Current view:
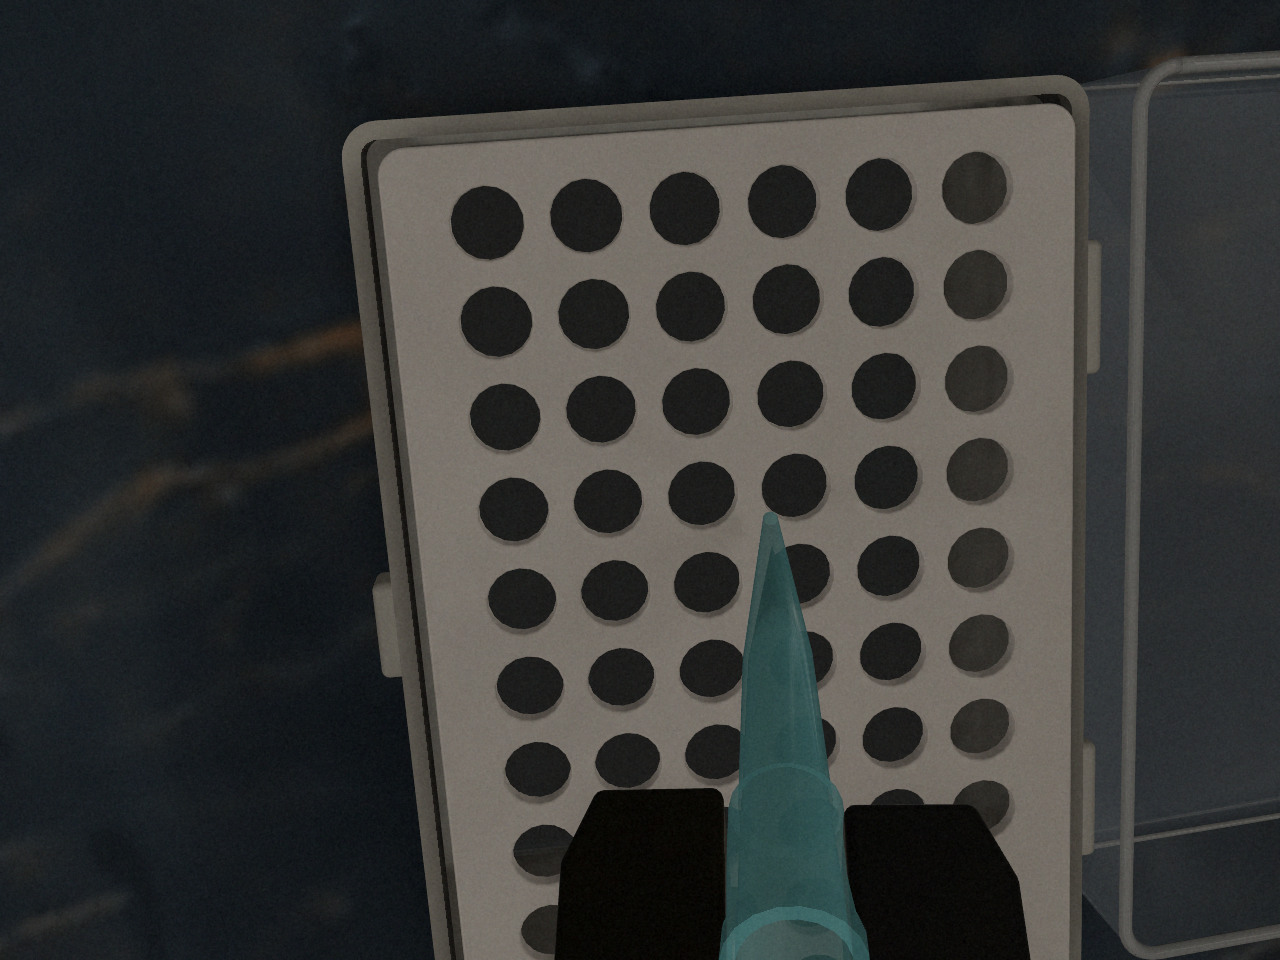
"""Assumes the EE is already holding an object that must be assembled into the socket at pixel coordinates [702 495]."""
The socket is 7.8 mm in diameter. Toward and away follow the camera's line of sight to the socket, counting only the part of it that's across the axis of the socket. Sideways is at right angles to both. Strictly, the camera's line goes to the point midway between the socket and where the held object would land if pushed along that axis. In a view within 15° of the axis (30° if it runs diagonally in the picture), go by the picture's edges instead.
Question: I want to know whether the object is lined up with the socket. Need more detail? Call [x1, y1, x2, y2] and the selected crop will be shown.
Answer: [610, 320, 900, 610]
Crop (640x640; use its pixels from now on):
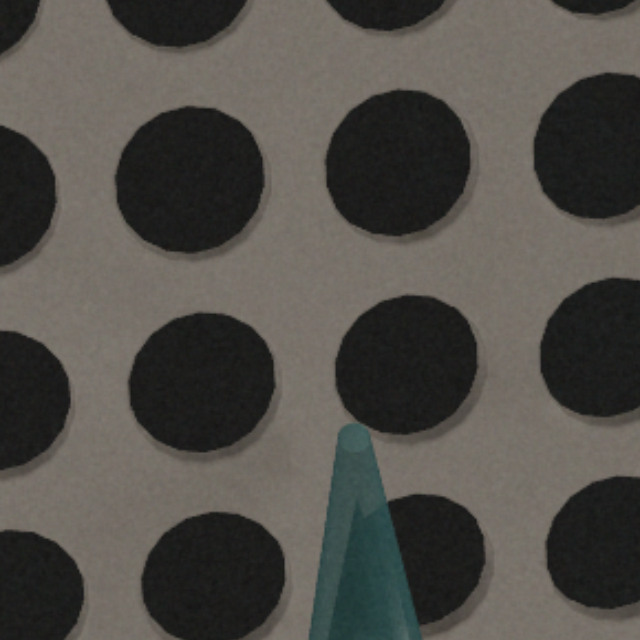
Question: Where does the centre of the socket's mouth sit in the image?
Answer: (205, 388)
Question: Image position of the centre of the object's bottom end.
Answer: (353, 437)
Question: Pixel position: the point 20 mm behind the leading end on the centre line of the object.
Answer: (363, 621)
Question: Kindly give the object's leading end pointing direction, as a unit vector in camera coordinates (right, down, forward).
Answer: [0.07, -0.37, 0.93]
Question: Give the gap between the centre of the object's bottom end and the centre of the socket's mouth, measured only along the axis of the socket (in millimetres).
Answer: 4.1 mm
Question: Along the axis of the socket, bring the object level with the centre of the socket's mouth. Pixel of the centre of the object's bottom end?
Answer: (339, 416)
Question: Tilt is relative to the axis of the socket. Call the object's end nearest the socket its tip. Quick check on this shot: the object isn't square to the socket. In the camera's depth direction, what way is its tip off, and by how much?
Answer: Toward the camera, 3°
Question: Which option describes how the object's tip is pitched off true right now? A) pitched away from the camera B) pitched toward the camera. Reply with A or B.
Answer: B
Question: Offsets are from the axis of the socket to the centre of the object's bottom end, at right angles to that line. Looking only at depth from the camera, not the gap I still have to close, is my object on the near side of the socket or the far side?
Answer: It's on the far side.
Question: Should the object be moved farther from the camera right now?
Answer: No
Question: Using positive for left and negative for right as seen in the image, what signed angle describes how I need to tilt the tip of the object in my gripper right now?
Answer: 12°
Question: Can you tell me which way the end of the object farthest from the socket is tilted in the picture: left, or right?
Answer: Left
